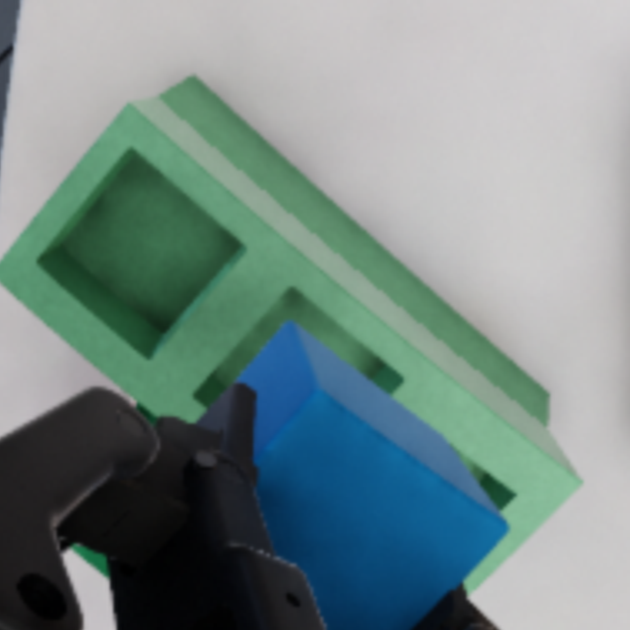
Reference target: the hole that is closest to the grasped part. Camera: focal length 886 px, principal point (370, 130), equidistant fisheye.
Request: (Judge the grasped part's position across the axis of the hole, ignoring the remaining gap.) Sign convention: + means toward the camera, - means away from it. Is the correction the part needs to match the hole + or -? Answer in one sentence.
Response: The correction is -.

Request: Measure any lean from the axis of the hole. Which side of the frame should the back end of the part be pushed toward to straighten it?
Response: Left
